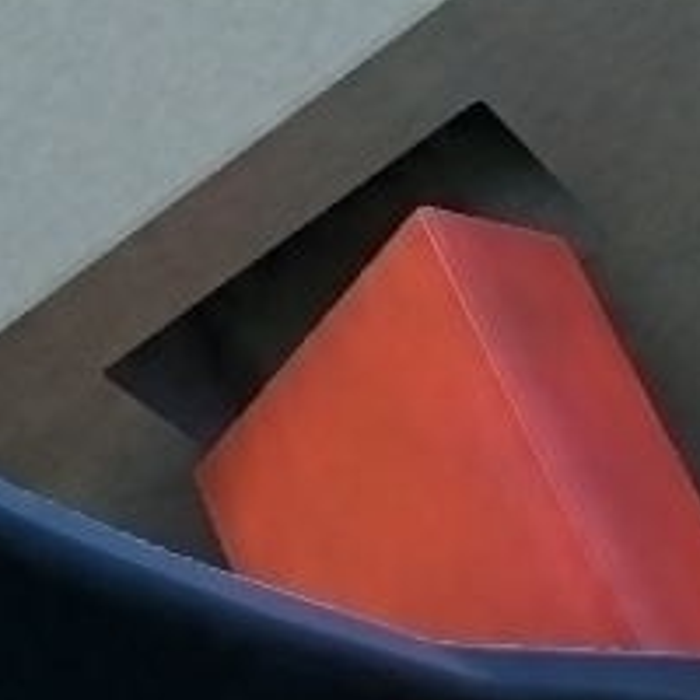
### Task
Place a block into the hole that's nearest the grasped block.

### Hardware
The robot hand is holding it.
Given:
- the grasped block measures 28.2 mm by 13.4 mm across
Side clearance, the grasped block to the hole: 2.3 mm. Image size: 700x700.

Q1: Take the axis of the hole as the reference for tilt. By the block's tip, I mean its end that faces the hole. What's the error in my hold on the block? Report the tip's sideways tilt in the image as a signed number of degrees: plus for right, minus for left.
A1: -4°
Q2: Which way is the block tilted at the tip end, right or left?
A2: Left
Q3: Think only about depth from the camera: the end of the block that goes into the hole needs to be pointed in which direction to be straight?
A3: Away from the camera
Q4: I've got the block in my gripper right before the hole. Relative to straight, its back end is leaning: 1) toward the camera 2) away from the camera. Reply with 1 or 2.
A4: 2
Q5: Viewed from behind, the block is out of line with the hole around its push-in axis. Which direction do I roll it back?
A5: Clockwise
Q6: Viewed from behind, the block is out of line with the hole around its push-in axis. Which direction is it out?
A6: Counterclockwise
